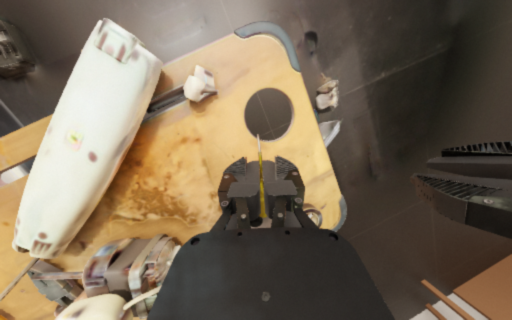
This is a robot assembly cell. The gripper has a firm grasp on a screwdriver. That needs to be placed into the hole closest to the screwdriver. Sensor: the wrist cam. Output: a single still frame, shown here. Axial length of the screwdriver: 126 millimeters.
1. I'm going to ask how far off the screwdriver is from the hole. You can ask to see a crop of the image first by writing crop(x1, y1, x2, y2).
crop(210, 160, 310, 260)
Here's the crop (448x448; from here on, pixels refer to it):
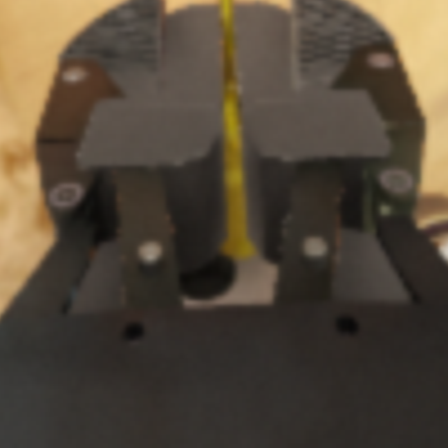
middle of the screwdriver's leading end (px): [240, 241]
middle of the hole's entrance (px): [203, 271]
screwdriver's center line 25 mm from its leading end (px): [237, 183]
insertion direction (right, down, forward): [0.08, 0.85, 0.52]
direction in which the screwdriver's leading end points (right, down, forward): [0.07, 0.91, 0.41]
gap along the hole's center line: 2 mm
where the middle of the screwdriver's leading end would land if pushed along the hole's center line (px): [240, 245]
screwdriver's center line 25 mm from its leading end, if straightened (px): [236, 190]

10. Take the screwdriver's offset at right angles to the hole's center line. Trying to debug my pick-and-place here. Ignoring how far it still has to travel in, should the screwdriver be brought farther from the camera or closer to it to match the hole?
Closer

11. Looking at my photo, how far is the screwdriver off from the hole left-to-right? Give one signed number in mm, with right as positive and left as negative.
+14 mm

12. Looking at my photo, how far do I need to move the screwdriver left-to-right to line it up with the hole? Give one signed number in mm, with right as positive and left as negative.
-14 mm

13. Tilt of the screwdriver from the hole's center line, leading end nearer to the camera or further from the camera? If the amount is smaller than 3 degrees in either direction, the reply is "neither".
nearer

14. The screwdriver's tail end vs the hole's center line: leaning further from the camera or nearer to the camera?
further

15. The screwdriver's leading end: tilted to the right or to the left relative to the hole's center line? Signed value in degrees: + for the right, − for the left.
-1

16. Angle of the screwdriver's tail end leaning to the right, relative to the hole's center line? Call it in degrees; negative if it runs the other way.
1
